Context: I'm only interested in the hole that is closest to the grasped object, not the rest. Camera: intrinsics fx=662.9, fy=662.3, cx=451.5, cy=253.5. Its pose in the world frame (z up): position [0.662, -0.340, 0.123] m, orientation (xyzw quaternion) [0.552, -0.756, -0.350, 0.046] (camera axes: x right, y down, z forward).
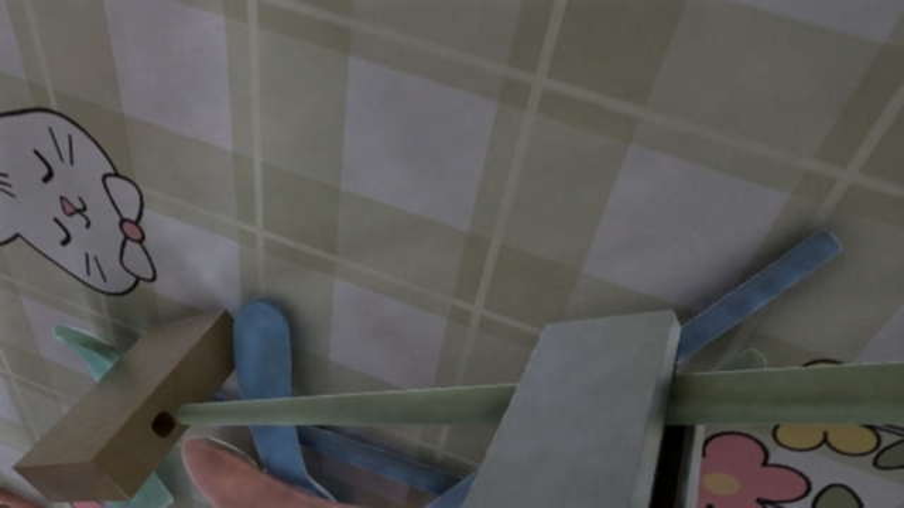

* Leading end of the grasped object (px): (182, 414)
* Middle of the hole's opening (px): (163, 424)
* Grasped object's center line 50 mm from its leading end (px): (309, 410)
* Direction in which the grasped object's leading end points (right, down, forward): [-0.81, 0.15, 0.56]
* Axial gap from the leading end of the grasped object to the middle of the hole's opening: 5 mm
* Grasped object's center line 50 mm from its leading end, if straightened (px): (316, 397)
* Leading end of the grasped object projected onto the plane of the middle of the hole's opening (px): (170, 416)
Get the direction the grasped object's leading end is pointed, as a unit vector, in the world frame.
[-0.07, 0.99, -0.08]
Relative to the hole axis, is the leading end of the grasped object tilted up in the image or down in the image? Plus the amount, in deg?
Up, 3 deg
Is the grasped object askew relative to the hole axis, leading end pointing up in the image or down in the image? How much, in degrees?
Up, 3 deg
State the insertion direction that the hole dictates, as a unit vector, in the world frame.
[-0.07, 1.00, 0.00]
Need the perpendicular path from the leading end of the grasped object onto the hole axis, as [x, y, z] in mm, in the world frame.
[0.0, 0.0, 3.0]
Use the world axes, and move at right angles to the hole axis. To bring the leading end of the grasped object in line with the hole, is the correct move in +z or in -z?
+z
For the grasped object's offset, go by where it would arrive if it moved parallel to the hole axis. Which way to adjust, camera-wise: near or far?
Near.
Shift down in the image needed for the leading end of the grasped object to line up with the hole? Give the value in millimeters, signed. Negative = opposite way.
2
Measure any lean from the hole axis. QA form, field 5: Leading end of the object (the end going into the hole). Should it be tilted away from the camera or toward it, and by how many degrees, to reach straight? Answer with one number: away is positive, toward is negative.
-3°
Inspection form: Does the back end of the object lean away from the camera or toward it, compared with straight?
The back end leans 3° toward the camera.
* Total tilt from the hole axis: 4 deg
